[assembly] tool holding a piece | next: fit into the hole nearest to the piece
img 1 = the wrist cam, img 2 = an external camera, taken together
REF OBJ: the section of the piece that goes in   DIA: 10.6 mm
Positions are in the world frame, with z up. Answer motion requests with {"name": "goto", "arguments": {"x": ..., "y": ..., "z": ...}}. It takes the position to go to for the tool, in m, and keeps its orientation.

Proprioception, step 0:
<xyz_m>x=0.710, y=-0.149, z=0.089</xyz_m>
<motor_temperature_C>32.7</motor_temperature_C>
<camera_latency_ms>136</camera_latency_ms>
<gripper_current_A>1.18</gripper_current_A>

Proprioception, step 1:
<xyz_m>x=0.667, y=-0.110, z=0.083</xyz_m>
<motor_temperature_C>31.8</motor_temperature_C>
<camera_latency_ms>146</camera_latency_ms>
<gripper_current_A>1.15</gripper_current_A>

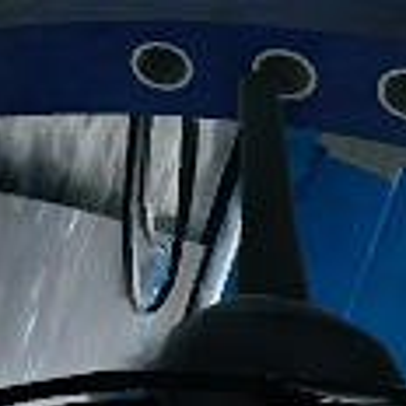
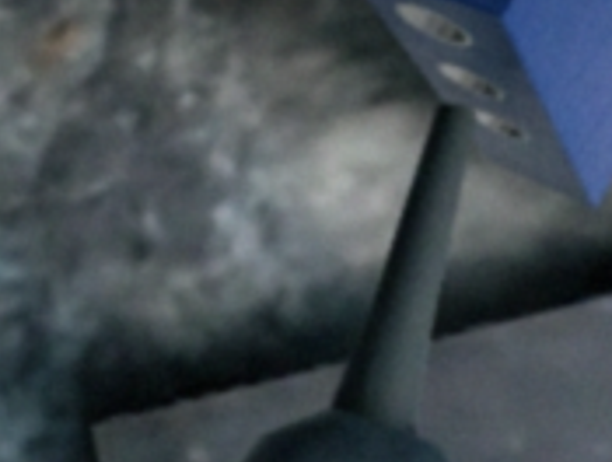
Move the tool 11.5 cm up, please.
{"name": "goto", "arguments": {"x": 0.667, "y": -0.110, "z": 0.198}}
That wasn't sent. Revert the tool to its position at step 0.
{"name": "goto", "arguments": {"x": 0.710, "y": -0.149, "z": 0.089}}
